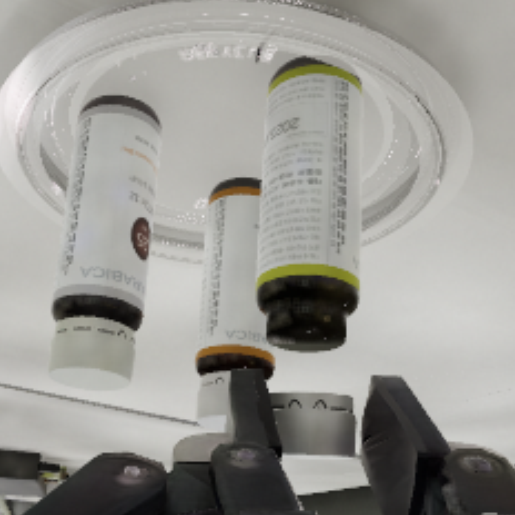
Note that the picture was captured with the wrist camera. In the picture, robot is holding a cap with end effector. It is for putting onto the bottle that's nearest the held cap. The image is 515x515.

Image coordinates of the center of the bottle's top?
(305, 339)
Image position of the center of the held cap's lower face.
(306, 396)
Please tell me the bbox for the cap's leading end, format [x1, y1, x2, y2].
[260, 391, 353, 401]
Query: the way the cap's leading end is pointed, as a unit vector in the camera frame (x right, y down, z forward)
[0.04, -0.99, 0.14]
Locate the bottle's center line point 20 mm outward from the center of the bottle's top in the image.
(302, 424)
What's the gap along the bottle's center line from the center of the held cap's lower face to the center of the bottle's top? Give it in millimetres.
13.6 mm
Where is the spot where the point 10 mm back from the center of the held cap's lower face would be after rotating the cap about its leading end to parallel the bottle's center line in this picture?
(305, 440)
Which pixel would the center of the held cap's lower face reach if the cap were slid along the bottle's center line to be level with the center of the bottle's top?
(308, 339)
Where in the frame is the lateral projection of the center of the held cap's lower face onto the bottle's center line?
(303, 396)
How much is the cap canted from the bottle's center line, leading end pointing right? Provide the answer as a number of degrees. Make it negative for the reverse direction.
-1
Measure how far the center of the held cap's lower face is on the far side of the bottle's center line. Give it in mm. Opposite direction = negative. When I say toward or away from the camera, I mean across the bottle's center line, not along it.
-0.1
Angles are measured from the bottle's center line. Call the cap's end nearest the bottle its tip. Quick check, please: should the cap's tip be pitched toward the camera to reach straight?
No
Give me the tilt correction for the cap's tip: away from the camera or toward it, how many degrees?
Away from the camera, 10°
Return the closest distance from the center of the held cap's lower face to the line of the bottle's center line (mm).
0.6 mm
